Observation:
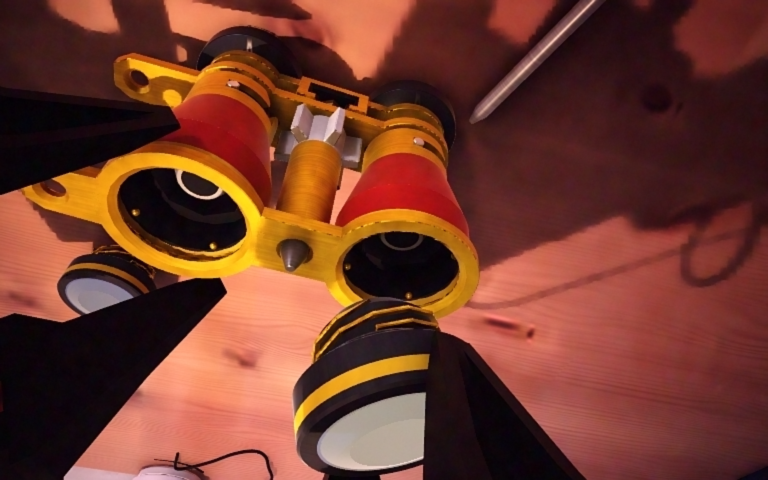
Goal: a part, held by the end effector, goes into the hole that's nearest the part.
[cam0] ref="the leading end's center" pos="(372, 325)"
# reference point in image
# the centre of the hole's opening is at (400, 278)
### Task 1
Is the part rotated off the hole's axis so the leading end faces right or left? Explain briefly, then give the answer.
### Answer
Leading end at (372, 325)
30 mm back along its center line: (394, 416)
If it were straight, that would be at (364, 418)
The difference has a component of 29.7 px right
At about 3.78 px/mm, that's 29.7 / 3.78 = 7.9 mm
Its back end leans asin(7.9 / 30) = 15° that way, so its leading end points left
Final answer: left
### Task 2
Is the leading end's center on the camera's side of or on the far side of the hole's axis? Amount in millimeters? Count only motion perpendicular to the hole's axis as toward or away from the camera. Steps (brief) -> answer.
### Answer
Leading end at (372, 325), hole at (400, 278)
Gap along the axis ≈ 23.5 mm
Pushed straight in, it lands at (377, 268)
Its miss has a component of 8.5 px towards the camera
Scale that way ≈ 1.94 px/mm
Offset = 8.5 / 1.94 = 4.4 mm
Final answer: 4.4 mm to the camera's side
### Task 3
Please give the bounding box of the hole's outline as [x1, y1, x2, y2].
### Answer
[337, 233, 464, 316]
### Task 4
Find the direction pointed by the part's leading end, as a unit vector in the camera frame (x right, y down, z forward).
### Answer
[-0.21, -0.69, 0.69]
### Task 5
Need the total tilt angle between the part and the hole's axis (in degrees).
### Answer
15
